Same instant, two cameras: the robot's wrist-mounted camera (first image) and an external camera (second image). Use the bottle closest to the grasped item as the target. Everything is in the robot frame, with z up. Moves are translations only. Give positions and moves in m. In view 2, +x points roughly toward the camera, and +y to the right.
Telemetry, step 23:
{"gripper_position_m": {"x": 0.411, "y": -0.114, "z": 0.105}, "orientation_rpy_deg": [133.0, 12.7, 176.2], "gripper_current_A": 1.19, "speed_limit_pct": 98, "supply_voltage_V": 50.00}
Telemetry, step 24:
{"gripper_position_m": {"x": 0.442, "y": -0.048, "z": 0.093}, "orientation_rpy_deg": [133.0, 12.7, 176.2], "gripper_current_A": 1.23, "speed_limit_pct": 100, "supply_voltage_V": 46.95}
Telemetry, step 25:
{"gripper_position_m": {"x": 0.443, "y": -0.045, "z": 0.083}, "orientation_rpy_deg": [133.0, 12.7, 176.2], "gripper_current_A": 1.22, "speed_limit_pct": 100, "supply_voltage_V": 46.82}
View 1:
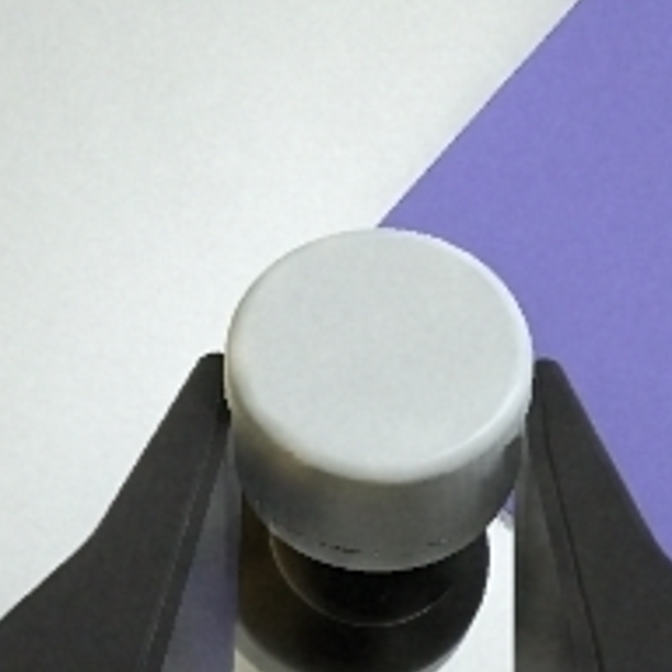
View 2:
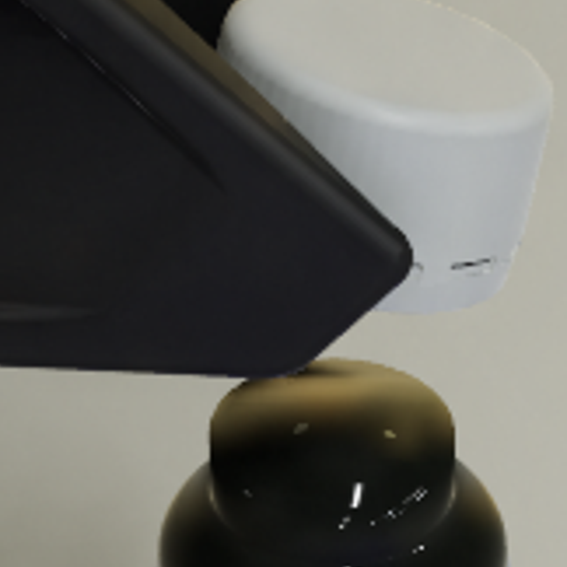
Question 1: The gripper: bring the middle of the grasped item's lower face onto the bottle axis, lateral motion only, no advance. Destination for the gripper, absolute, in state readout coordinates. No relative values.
{"x": 0.446, "y": -0.046, "z": 0.083}
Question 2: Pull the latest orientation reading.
[133.0, 12.7, 176.2]
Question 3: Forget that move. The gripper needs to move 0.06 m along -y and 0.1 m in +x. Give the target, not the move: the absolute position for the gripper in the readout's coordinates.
{"x": 0.543, "y": -0.105, "z": 0.083}
